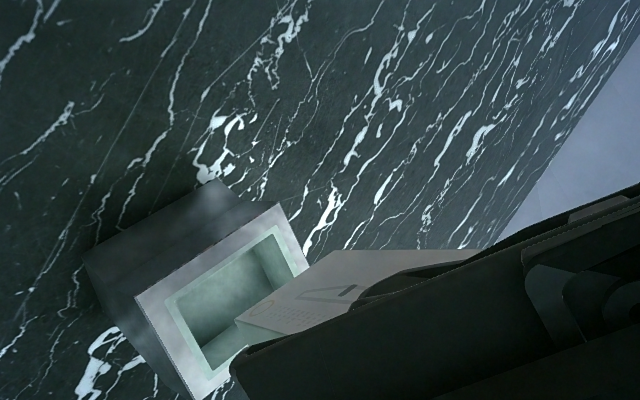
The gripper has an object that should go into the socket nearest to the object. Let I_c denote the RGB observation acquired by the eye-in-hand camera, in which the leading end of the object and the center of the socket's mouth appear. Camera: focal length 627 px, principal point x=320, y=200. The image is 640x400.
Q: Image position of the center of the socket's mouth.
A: x=243, y=300

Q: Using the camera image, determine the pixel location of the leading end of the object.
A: x=305, y=318

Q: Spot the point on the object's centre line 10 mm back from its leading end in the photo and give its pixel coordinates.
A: x=316, y=320

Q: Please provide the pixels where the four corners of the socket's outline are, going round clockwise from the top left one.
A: x=173, y=301, x=272, y=232, x=304, y=299, x=212, y=371

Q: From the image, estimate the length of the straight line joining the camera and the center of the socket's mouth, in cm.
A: 28.6 cm

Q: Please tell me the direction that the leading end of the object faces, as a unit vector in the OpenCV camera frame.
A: [-0.44, 0.07, 0.90]

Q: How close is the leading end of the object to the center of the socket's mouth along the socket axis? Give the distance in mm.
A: 35 mm

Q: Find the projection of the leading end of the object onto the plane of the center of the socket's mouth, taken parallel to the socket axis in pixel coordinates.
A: x=262, y=306

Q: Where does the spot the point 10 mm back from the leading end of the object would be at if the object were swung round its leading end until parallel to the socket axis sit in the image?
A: x=319, y=321

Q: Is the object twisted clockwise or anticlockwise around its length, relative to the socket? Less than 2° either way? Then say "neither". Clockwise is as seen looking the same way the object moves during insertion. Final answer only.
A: neither

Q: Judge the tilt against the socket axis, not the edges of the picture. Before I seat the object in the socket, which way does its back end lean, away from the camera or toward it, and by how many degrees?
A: Toward the camera, by 10 degrees.

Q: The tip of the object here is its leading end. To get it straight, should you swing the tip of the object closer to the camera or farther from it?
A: closer

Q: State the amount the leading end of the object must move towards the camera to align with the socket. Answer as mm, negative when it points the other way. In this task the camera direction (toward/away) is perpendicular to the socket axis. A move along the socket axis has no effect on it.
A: 10
